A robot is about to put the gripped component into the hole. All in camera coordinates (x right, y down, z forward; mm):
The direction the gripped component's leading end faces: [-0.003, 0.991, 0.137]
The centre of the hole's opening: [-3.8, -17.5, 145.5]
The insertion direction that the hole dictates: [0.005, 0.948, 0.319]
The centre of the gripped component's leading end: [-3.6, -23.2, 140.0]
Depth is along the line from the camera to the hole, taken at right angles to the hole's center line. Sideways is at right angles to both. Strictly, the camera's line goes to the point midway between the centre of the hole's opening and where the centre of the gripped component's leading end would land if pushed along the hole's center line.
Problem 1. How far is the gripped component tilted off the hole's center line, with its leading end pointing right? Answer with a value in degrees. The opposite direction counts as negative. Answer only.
-0.7
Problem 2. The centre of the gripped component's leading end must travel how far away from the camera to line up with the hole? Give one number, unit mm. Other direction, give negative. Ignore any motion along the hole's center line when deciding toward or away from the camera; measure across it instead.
3.3
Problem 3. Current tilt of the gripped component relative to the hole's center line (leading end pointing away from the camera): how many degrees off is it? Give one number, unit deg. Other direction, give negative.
-10.7
